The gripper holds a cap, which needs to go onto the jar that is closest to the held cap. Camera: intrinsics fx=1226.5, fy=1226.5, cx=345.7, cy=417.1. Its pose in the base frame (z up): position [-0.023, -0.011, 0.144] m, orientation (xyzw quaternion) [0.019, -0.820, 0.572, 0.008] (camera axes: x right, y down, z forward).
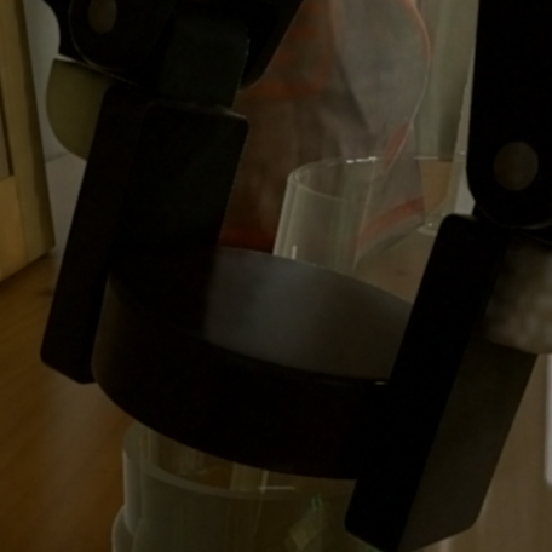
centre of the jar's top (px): x=275, y=438
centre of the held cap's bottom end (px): x=269, y=395
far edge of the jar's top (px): x=275, y=389
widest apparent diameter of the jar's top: 303 px
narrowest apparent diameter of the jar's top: 110 px
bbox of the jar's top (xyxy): [122, 389, 425, 500]
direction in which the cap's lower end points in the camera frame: [-0.25, 0.90, 0.37]
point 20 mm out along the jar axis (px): x=278, y=286
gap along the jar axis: 7 mm
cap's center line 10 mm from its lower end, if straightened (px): x=270, y=318
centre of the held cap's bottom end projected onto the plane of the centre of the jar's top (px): x=268, y=445

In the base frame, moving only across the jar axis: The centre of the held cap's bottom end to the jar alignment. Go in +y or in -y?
-y

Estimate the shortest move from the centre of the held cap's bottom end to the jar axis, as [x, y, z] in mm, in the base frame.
[-0.7, -2.2, 0.0]

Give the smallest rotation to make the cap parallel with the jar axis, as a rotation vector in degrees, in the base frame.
[2, 12, 0]

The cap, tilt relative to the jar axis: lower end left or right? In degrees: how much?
left, 12°

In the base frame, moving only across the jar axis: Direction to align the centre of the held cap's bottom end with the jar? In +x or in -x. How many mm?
-x, 1 mm

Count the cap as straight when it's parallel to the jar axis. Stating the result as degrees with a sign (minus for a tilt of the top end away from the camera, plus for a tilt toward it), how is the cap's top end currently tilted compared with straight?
+3°

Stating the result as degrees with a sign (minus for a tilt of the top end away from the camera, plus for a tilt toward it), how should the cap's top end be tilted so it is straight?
-3°

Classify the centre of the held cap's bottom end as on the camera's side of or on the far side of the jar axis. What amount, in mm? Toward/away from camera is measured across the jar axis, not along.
camera's side, 2 mm

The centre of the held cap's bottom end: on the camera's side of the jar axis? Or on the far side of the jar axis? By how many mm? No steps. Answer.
camera's side, 2 mm
